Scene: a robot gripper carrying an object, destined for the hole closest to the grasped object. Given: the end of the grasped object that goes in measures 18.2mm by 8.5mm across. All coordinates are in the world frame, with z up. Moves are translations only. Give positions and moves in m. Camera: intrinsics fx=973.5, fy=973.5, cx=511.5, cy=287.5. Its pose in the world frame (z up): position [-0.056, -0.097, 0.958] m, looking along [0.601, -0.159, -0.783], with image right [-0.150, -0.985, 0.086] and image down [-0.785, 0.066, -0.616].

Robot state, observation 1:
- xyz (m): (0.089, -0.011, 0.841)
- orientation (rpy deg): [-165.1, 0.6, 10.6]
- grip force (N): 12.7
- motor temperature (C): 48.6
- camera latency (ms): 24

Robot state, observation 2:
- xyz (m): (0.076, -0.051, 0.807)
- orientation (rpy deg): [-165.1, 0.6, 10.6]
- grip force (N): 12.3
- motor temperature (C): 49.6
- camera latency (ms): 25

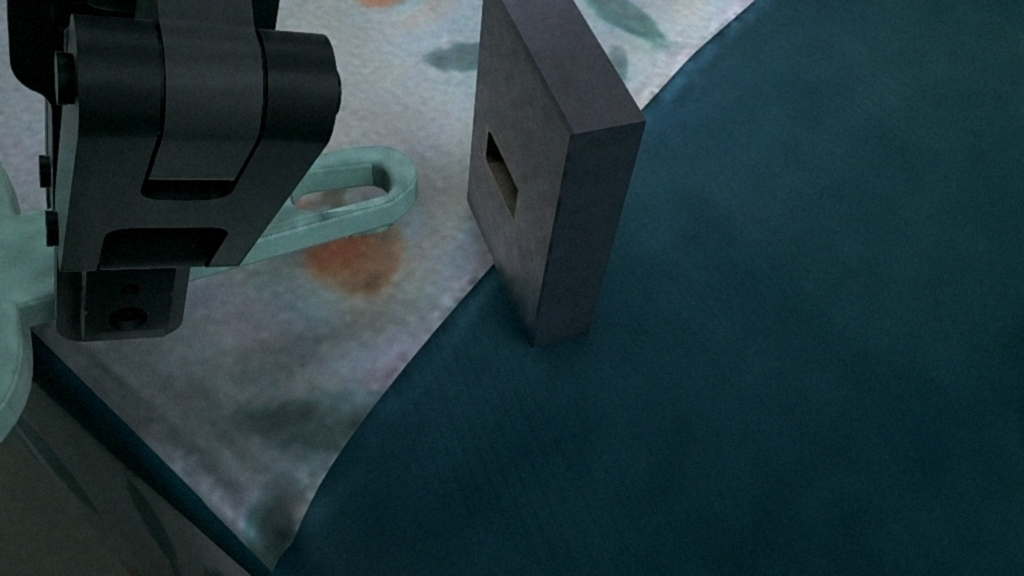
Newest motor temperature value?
49.6 C
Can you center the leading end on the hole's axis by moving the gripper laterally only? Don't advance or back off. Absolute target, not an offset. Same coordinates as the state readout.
(0.077, -0.051, 0.802)
